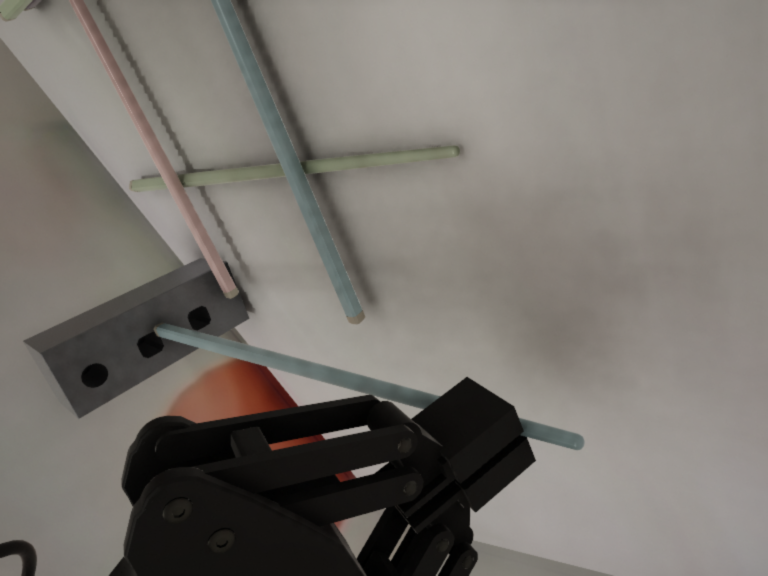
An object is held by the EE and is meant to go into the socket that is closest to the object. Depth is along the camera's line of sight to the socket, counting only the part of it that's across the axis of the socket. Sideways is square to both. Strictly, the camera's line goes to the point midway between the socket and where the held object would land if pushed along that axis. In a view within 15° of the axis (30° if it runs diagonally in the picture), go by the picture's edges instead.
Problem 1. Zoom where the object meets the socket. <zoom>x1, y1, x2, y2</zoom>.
<zoom>90, 280, 190, 380</zoom>
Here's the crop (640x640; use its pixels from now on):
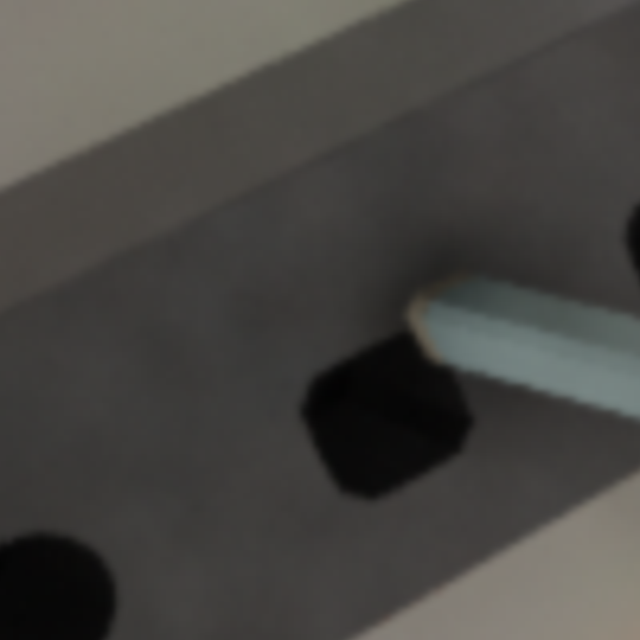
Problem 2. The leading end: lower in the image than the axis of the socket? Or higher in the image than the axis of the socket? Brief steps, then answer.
Leading end at (450, 316), socket at (388, 415)
Gap along the axis ≈ 1.0 mm
Pushed straight in, it lands at (445, 314)
Its miss has a component of 115.4 px up in the image
Scale that way ≈ 11.96 px/mm
Offset = 115.4 / 11.96 = 9.6 mm
=> Higher
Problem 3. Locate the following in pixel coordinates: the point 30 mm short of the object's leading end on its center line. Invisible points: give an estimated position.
(590, 354)
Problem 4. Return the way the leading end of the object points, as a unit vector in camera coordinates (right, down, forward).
[-0.69, -0.04, 0.72]
